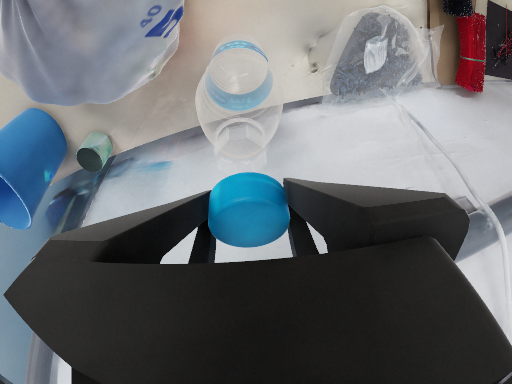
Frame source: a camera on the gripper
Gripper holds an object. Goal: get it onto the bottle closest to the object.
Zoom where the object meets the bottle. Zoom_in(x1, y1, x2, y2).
zoom_in(180, 110, 320, 250)
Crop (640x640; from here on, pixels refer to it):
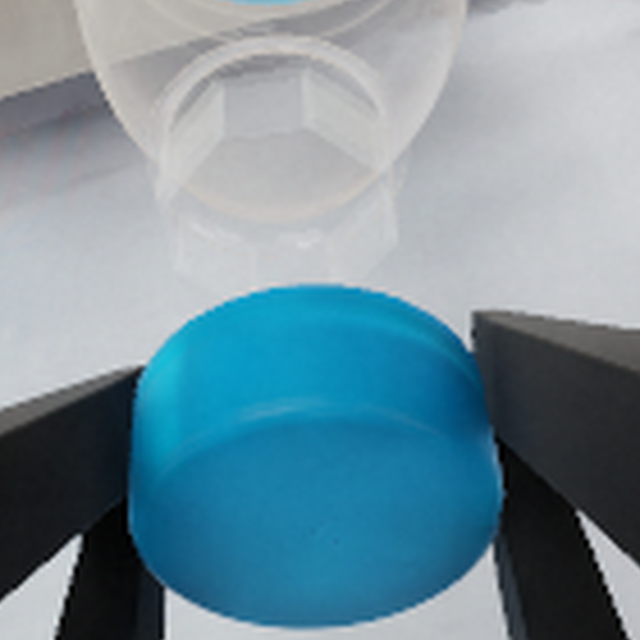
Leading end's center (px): (310, 415)
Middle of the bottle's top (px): (279, 220)
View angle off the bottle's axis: 37°
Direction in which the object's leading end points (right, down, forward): [-0.07, -0.71, 0.71]
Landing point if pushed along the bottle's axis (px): (299, 239)
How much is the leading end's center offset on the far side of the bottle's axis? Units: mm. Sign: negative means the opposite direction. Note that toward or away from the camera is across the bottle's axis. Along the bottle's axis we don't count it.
2.8
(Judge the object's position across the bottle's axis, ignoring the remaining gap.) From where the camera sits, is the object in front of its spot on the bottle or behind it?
behind
